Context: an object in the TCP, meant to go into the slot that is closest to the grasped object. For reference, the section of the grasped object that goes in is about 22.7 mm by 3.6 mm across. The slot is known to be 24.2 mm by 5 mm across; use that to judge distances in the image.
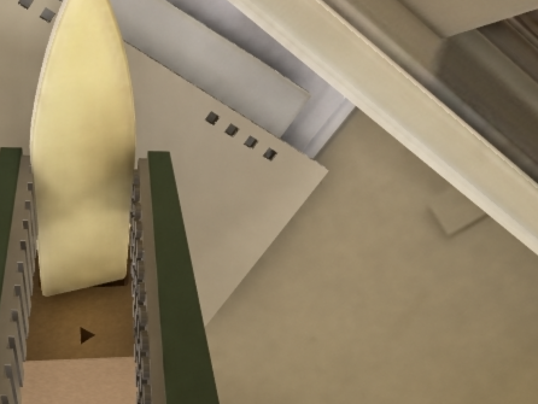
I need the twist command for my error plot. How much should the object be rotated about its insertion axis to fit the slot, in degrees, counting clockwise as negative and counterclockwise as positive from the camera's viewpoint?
-12°
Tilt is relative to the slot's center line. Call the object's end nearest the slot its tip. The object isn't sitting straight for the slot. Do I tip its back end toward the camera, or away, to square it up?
Away
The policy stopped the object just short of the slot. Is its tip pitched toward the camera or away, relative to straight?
Its tip is pitched away from the camera.
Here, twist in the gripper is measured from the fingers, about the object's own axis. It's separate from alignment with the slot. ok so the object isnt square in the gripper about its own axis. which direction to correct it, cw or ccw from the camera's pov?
cw
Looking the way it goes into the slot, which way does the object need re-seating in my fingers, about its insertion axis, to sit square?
Clockwise
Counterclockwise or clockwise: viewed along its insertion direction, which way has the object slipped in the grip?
It has slipped counterclockwise in the grip.
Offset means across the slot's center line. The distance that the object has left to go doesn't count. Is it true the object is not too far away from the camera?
Yes
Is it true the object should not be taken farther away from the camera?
No
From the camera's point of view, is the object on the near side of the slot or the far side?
The near side.
